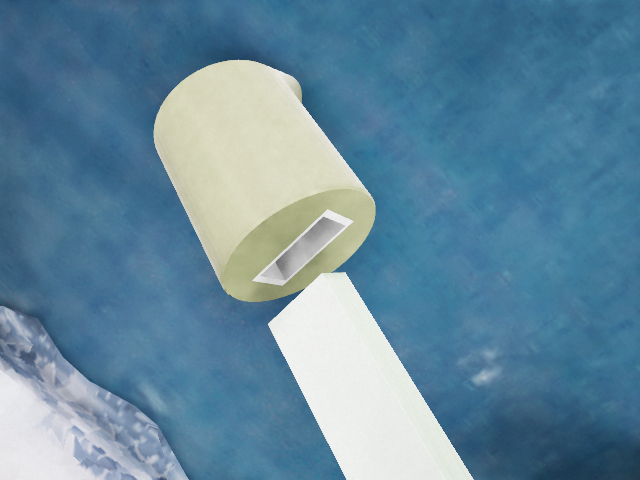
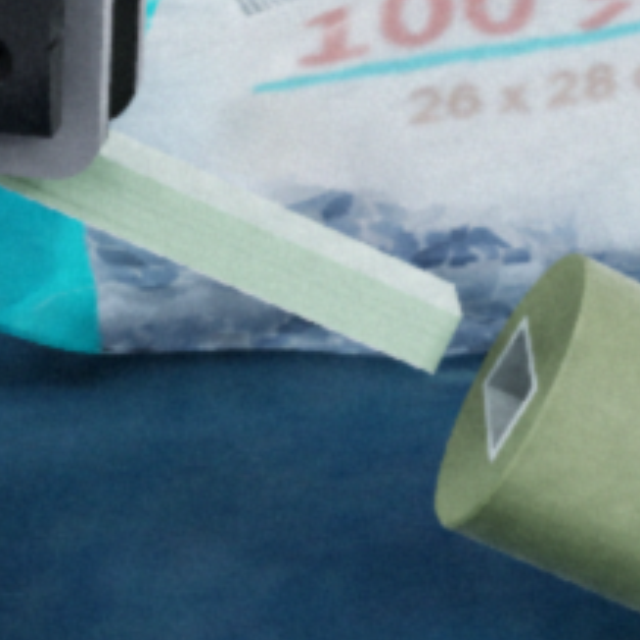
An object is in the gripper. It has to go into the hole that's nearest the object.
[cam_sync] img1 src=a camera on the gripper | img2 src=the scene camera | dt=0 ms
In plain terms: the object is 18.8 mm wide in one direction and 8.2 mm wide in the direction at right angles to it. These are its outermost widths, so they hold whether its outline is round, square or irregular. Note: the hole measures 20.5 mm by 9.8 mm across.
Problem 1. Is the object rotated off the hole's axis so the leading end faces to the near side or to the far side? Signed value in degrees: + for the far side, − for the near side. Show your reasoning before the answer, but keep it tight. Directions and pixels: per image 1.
If it were straight, the object would be seen about 68° from end-on
It's seen about 71° from end-on
Its tail end leans 71 - 68 = 3° to the far side, so its leading end points to the near side
=> -3

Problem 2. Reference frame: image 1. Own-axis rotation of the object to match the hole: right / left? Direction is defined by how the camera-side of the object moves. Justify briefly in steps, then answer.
Across its leading end, its midline runs from x=280, y=322 to x=333, y=272
Matched to the hole, that would run from x=276, y=322 to x=337, y=273
So it's rolled about 9° left
=> Right

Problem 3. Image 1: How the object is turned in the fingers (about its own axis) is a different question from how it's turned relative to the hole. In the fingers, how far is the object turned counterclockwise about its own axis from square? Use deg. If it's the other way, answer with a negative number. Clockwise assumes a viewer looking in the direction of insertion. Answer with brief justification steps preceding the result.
Across its leading end, its midline runs from x=280, y=322 to x=333, y=272
Square in the fingers, that would run from x=276, y=322 to x=337, y=273
So it's rolled about 9° counterclockwise
=> 9

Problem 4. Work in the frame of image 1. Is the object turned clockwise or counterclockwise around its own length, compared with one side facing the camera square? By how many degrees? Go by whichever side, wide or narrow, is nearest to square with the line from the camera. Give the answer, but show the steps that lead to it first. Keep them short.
Across its leading end, its midline runs from x=280, y=322 to x=333, y=272
Square to the camera, that would run from x=268, y=320 to x=343, y=277
So it's rolled about 36° counterclockwise
=> Counterclockwise, 36 degrees

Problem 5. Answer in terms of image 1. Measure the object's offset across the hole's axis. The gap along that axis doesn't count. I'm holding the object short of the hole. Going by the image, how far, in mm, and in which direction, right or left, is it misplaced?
4.9 mm, left

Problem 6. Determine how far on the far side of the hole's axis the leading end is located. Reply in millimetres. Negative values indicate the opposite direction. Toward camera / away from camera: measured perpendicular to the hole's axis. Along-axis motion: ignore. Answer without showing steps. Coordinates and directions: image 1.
0.4
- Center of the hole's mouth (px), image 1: x=303, y=250
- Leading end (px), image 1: x=306, y=298
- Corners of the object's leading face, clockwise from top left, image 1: x=267, y=324, x=321, y=273, x=345, y=272, x=292, y=320
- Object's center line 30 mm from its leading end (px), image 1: x=379, y=428
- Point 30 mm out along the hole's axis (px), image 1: x=373, y=365
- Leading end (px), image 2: x=443, y=327
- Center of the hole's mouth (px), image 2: x=508, y=386
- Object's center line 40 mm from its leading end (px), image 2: x=142, y=193
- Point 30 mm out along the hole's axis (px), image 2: x=294, y=283
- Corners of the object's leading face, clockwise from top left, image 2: x=453, y=284, x=462, y=316, x=433, y=373, x=426, y=338
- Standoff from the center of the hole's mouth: 10.3 mm
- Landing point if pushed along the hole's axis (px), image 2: x=513, y=361
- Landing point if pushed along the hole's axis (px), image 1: x=285, y=262
